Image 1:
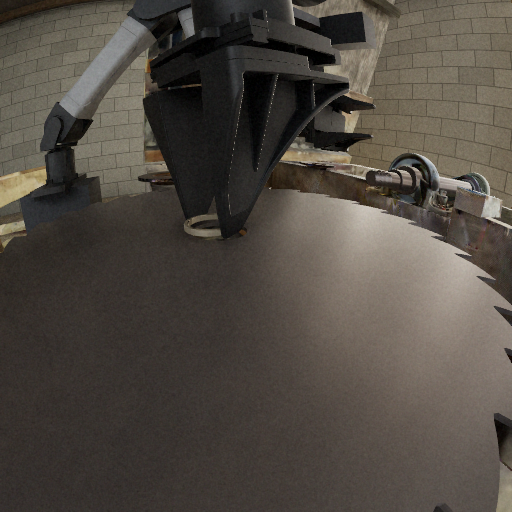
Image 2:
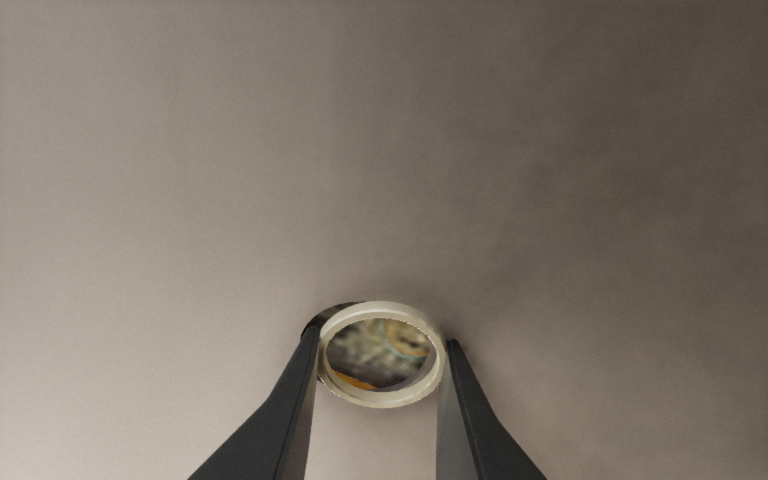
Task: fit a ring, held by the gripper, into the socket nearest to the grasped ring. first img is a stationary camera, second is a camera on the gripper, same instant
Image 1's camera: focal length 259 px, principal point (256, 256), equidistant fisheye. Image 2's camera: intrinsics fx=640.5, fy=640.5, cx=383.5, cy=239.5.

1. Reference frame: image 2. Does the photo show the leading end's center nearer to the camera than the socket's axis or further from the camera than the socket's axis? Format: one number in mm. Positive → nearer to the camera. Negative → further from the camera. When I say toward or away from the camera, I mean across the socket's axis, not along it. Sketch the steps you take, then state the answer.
Image 2: leading end at (381, 352), socket at (364, 351)
Image 1: leading end at (211, 226), socket at (219, 230)
Let g be the gap along the axis, d the offset away from image 2's camera, and s the offset to the right in image 2
s ≈ 4.0 mm
In image 2 it looks -0.1 mm out along the axis: 0.7 g + 0.71 d - 0.01 s = -0.1
In image 1 it looks -4.0 mm across the axis (right is positive): 0.74 d - 0.67 s = -4.0
Solving: g = 1.7 mm, d = -1.8 mm
Answer: 1.8

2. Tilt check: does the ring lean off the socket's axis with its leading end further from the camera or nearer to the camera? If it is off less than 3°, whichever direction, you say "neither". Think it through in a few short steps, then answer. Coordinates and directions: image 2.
If it were straight, the ring would be seen about 45° from end-on
It's seen about 43° from end-on
Its rear end leans 45 - 43 = 2° nearer to the camera, so its leading end points further from the camera
Answer: neither

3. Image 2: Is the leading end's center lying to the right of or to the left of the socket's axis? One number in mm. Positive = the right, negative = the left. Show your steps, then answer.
Leading end at (381, 352), socket at (364, 351)
Gap along the axis ≈ 1.7 mm
Pushed straight in, it lands at (381, 346)
Its miss has a component of 17.0 px to the right
Scale that way ≈ 4.28 px/mm
Offset = 17.0 / 4.28 = 4.0 mm
Answer: 4.0
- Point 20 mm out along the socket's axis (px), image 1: (218, 194)
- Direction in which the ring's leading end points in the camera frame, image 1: [-0.01, 0.90, 0.43]
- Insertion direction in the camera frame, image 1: [-0.03, 0.91, 0.42]
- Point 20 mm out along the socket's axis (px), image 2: (358, 419)
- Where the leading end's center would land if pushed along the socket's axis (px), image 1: (212, 229)

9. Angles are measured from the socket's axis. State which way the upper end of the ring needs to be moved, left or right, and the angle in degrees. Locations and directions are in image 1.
Right, 2 degrees
